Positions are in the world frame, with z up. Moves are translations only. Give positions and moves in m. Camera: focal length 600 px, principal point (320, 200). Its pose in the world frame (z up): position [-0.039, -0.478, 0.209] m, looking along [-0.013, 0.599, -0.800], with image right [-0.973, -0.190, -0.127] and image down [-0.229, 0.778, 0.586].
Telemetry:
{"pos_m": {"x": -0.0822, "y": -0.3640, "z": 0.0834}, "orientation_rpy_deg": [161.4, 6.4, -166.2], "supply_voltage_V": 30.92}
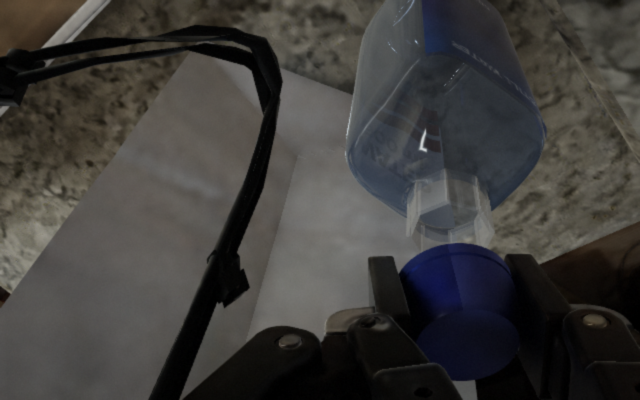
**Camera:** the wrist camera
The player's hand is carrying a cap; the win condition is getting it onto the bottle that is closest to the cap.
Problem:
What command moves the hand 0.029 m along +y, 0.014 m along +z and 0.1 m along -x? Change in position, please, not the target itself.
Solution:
{"x": -0.1000, "y": 0.0290, "z": 0.0140}
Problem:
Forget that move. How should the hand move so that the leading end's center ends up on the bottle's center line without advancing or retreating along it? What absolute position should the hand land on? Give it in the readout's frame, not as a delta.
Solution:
{"x": -0.0831, "y": -0.3633, "z": 0.0834}
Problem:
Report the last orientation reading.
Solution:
[161.4, 6.4, -166.2]
